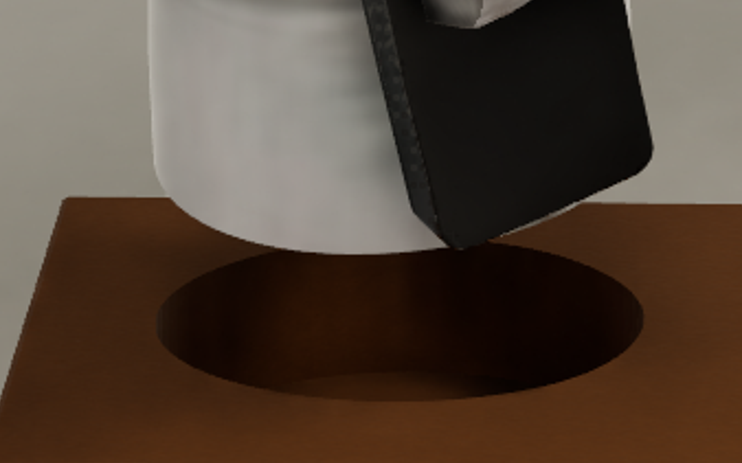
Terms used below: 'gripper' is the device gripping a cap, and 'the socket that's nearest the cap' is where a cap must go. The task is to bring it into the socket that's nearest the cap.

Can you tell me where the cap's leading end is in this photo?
x=391, y=139
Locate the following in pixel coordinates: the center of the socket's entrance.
x=398, y=316
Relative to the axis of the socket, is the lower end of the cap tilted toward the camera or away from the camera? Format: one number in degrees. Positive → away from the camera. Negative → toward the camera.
11
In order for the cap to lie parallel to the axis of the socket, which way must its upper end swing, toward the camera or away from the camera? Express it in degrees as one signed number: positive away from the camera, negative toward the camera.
11
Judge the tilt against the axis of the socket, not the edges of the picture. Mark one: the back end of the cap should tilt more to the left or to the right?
right
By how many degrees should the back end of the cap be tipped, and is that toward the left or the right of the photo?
3°, toward the right.
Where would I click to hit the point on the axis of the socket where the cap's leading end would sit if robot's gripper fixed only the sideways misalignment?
x=397, y=131
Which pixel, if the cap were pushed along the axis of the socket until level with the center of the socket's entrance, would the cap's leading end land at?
x=392, y=324
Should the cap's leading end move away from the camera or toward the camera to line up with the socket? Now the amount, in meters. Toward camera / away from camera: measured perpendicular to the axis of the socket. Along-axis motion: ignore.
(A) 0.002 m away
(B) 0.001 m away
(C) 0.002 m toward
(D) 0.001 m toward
A
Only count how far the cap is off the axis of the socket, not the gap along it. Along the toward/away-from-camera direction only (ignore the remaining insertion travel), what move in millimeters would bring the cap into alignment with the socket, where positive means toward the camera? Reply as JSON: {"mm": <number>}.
{"mm": -2}
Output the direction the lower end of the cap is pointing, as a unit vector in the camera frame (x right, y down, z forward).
[0.06, 0.85, 0.52]
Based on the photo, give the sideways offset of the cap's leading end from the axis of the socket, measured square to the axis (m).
0.002
